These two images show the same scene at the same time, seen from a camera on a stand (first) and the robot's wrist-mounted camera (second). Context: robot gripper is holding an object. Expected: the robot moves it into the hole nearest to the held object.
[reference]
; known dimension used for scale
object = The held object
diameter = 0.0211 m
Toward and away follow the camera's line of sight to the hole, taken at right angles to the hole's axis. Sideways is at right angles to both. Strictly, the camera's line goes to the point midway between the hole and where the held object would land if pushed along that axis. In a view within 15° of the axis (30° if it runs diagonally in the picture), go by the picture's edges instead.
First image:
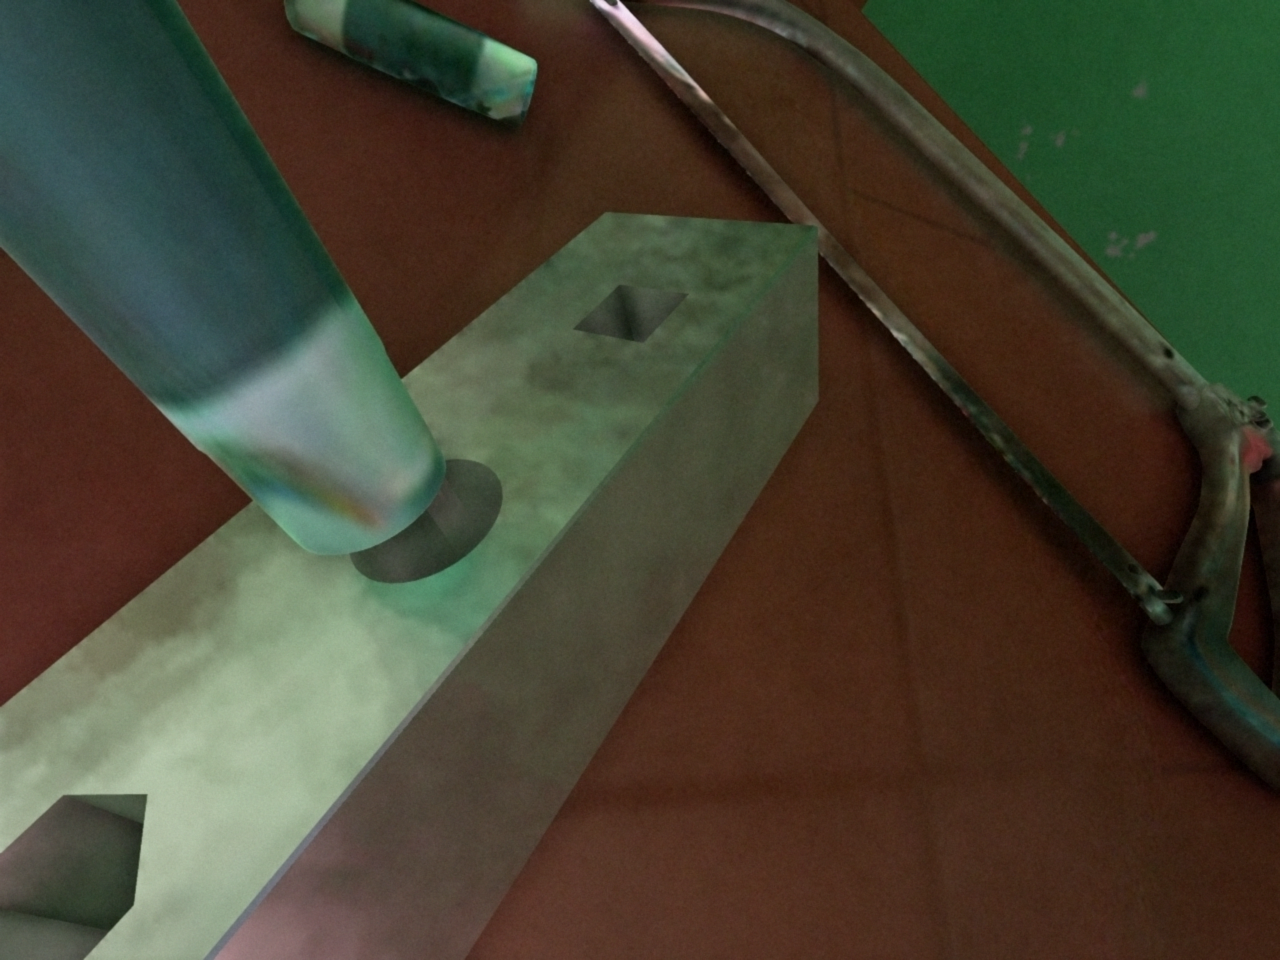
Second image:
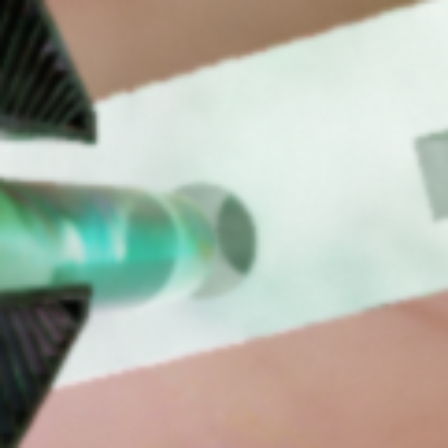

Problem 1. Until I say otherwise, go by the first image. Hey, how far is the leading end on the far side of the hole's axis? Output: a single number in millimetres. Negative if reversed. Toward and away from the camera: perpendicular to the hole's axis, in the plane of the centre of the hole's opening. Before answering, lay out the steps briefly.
The first image: leading end at (374, 496), hole at (426, 515)
The second image: leading end at (167, 246), hole at (201, 240)
Let g be the gap along the axis, d the offset away from the first image's camera, and s the offset to the right in the first image
s ≈ -3.8 mm
In the first image it looks 5.5 mm out along the axis: 0.78 g + 0.63 d + 0.02 s = 5.5
In the second image it looks -0.1 mm across the axis (down is positive): -0.97 d + 0.22 s = -0.1
Solving: g = 7.8 mm, d = -0.8 mm
Answer: -0.8
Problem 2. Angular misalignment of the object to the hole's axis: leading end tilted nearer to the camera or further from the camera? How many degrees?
Nearer, 3°
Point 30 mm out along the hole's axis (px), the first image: (293, 329)
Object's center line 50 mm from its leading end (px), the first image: (1, 10)
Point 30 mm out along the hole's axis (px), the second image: (141, 251)
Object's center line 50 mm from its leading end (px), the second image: (50, 251)
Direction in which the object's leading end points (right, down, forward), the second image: [0.16, 0.07, 0.99]
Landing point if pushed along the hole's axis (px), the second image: (182, 243)
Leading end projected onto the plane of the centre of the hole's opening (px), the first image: (404, 535)
